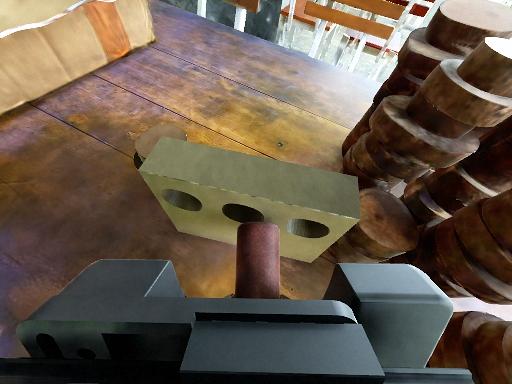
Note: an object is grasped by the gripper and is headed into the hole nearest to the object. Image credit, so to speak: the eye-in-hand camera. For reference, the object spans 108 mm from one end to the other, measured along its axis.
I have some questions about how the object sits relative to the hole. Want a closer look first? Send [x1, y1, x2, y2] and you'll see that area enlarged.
[160, 170, 320, 330]
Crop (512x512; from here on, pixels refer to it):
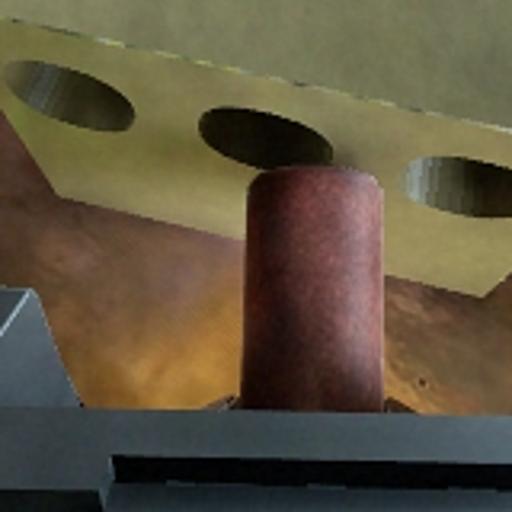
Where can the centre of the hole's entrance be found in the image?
(265, 143)
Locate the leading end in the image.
(314, 174)
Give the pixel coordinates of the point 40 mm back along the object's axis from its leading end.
(311, 352)
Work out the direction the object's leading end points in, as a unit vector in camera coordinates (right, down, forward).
[0.02, -0.93, 0.36]
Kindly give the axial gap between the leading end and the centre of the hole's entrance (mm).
5.5 mm
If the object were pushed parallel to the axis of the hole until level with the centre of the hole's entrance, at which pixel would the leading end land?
(318, 154)
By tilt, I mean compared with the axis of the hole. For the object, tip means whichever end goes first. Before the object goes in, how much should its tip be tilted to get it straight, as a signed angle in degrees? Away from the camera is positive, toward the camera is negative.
+11°
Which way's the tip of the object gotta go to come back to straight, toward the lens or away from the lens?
Away
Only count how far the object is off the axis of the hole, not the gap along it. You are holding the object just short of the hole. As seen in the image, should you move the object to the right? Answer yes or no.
No
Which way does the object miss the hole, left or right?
right
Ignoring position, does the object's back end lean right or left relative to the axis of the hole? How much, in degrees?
Right, 13 degrees
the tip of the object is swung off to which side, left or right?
left
